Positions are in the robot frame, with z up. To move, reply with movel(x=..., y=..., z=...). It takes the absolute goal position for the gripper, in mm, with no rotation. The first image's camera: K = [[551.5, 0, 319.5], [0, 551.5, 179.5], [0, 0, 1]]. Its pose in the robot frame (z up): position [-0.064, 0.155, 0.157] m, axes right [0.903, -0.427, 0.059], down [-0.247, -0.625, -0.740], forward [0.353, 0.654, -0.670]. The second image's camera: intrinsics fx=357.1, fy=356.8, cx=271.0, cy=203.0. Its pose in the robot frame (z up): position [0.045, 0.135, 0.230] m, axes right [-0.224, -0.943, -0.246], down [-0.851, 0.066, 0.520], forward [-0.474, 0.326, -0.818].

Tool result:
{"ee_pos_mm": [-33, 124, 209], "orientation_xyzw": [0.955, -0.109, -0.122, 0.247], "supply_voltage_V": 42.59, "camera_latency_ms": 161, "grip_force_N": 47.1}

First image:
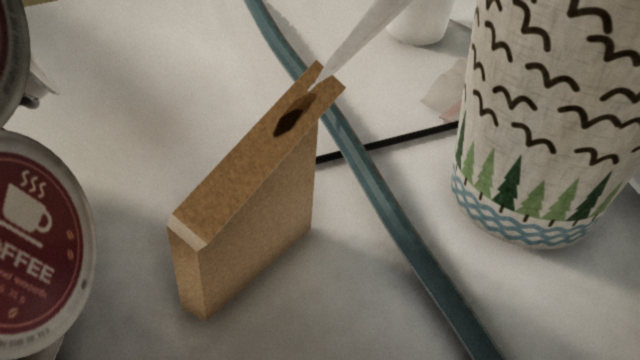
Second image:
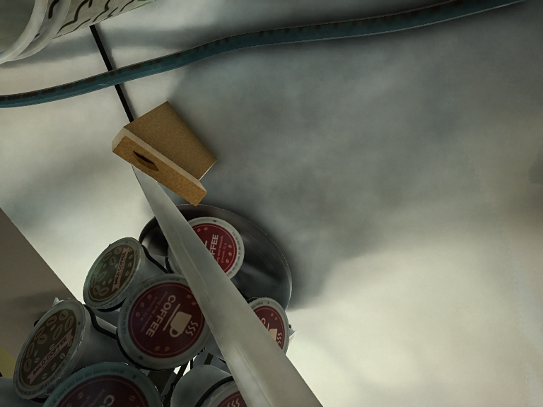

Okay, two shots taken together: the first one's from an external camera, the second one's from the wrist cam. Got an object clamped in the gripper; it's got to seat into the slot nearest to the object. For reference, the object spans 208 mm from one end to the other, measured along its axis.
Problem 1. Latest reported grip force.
47.1 N

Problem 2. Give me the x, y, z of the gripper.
[-33, 124, 209]

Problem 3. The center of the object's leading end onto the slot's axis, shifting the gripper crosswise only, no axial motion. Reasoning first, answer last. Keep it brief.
Now at [-33, 124, 209]
Move by [-3, -2, -2]
x: -33 - 3 = -36
y: 124 - 2 = 122
z: 209 - 2 = 207
=> movel(x=-36, y=122, z=207)
